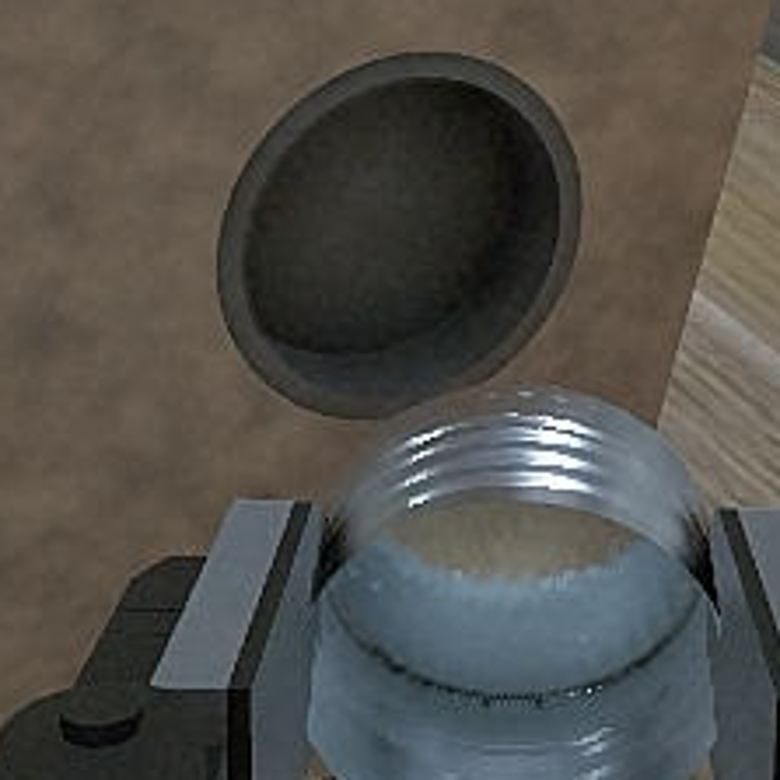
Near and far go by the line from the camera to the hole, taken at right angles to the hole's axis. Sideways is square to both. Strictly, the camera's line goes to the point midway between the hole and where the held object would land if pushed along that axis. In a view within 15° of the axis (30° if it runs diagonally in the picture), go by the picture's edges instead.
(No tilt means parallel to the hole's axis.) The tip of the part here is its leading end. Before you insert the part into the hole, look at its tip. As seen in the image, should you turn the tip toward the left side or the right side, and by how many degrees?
The left side, 22 degrees

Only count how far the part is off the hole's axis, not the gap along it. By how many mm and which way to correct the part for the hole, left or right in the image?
13 mm right

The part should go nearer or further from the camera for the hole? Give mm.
Nearer, 7 mm.
